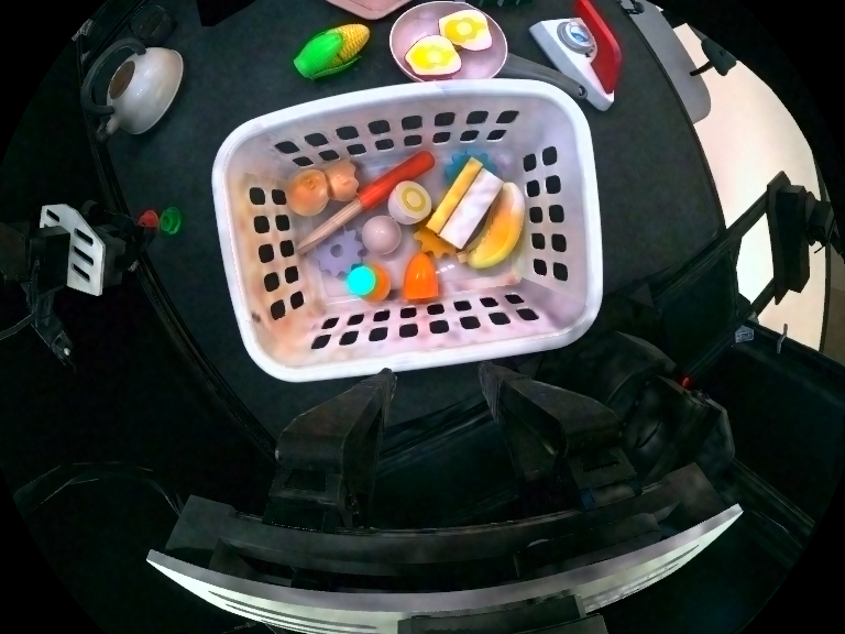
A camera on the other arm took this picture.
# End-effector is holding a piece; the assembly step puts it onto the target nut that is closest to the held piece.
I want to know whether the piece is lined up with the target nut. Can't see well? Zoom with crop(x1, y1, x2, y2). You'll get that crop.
crop(90, 170, 210, 290)
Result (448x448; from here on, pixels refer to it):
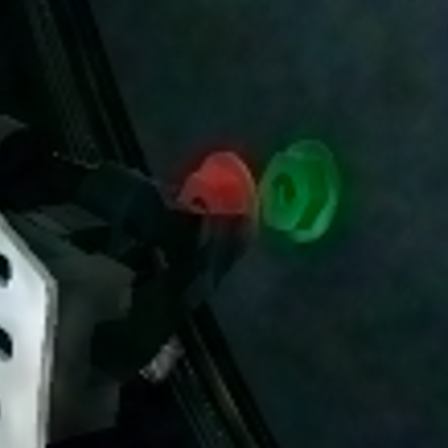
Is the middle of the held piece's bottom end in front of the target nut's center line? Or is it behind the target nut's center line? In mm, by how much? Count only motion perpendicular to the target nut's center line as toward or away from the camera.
in front, 1.4 mm
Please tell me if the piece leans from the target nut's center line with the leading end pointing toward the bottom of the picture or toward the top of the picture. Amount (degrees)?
up, 11.5 deg
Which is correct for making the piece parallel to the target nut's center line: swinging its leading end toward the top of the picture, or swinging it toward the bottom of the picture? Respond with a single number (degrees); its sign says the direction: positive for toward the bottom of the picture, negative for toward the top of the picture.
11.5
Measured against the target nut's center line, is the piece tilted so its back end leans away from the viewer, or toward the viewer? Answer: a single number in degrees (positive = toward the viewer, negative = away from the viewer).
-4.7
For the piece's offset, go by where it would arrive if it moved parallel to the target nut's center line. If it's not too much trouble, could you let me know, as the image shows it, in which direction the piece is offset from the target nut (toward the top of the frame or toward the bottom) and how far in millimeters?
Toward the bottom of the frame, 2.9 mm
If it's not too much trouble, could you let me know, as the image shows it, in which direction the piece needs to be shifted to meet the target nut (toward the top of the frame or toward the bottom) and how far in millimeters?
Toward the top of the frame, 2.9 mm
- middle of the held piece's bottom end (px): (229, 205)
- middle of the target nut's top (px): (282, 192)
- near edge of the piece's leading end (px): (261, 204)
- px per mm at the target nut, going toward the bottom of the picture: 3.1
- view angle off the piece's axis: 53.7 deg
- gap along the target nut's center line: 26.5 mm
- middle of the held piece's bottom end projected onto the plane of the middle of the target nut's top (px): (284, 201)
